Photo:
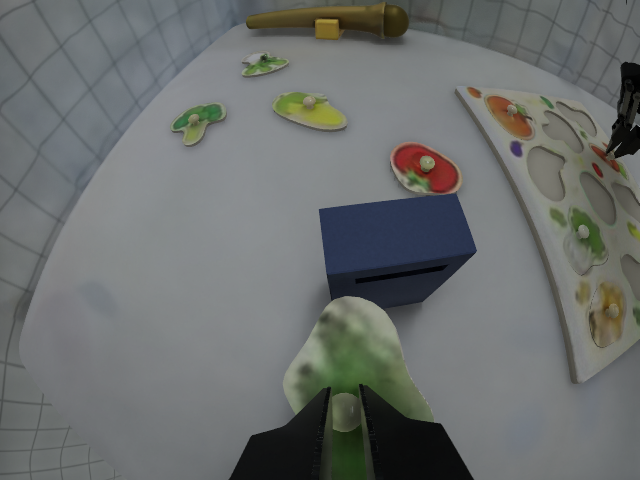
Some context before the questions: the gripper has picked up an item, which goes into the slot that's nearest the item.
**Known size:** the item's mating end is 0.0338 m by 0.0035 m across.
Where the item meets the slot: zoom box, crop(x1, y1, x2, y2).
crop(190, 90, 580, 480)
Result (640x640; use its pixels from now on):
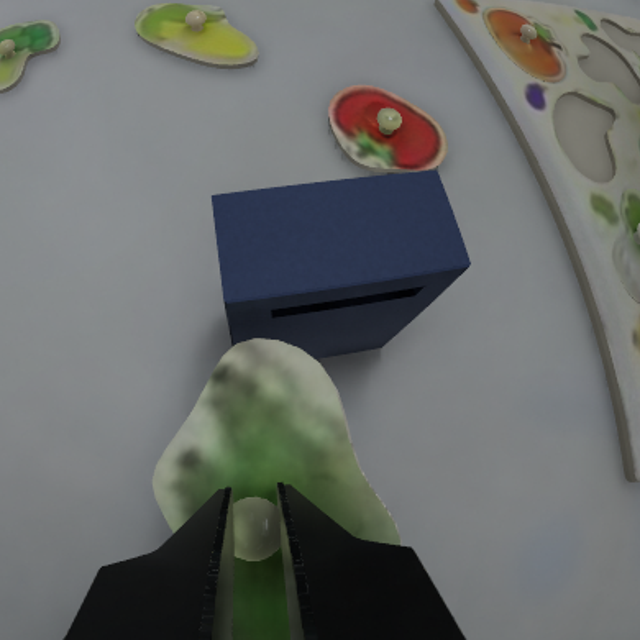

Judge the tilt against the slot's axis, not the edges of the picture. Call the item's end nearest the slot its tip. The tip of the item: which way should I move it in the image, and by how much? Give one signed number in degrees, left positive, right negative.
-1.9°

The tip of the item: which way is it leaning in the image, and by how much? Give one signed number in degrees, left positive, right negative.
1.9°

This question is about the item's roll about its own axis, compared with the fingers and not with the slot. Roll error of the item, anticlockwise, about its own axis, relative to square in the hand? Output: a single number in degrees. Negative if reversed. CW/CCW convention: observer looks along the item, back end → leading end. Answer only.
+24.5

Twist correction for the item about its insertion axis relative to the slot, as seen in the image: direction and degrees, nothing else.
clockwise 24.5°

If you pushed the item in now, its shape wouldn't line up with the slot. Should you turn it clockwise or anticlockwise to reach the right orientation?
Turn it clockwise.

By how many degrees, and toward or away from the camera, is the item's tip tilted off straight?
12.2 degrees, away from the camera.

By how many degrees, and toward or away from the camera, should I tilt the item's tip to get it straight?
12.2 degrees, toward the camera.

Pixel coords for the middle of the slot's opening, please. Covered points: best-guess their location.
[348, 302]

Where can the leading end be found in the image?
[249, 343]

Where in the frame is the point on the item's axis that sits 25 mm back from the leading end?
[264, 454]

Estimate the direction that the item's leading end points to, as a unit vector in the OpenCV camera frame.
[-0.09, -0.78, 0.62]

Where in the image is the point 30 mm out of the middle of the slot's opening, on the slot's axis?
[373, 431]

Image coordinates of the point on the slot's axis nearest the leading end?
[354, 329]

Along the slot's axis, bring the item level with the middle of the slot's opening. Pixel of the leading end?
[245, 315]

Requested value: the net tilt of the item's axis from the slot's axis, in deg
12.3
